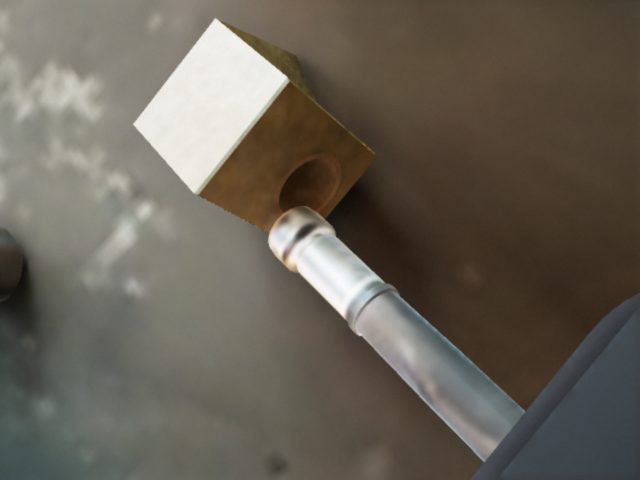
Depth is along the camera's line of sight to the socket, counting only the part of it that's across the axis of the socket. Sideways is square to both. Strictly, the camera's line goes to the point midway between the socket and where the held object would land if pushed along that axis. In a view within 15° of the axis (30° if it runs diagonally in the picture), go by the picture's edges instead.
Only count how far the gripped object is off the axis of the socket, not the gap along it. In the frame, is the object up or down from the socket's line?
It's down from the line in the frame.
